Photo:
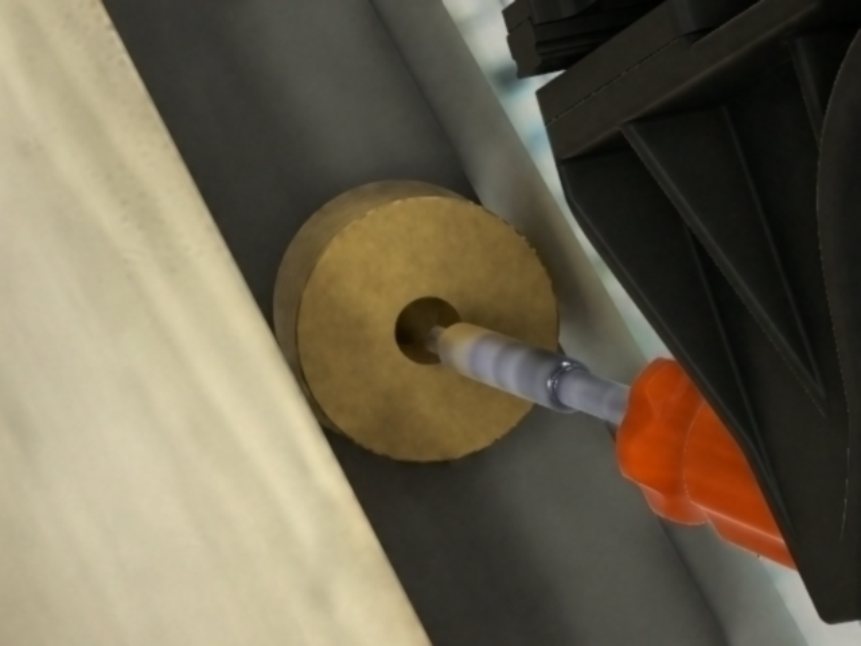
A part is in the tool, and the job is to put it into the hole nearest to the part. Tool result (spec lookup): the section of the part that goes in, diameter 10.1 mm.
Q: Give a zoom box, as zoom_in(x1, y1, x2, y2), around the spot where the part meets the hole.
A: zoom_in(340, 260, 500, 420)
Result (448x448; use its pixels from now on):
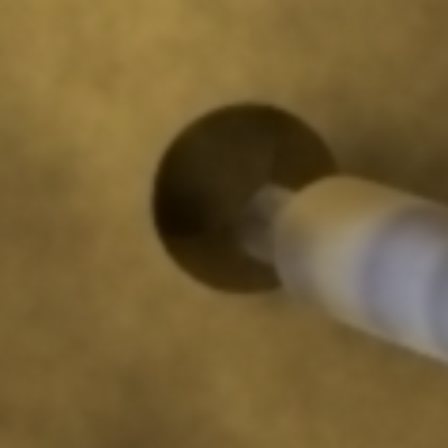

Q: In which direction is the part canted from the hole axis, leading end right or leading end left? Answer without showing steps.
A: left

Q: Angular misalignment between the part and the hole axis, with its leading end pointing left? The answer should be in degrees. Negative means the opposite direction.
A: 15

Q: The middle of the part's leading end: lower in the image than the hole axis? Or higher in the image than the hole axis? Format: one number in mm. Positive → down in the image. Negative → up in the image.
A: 0.3

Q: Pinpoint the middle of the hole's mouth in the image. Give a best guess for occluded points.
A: (247, 198)

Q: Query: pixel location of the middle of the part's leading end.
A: (256, 215)

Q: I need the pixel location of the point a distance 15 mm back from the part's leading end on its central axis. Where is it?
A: (345, 248)

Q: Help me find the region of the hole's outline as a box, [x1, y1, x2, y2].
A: [152, 103, 341, 293]

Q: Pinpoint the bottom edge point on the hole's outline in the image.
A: (247, 294)

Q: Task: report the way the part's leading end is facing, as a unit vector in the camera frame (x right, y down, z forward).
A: [-0.42, -0.15, 0.90]

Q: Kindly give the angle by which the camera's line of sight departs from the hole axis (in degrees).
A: 13 degrees

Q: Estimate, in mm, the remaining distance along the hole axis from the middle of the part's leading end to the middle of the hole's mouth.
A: Unclear from nearly end-on: probably 0 to 51 mm. A side view would settle it.

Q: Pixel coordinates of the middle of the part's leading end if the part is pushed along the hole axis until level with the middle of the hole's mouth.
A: (242, 203)

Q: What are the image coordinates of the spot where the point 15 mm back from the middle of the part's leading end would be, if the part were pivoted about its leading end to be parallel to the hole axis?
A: (294, 247)
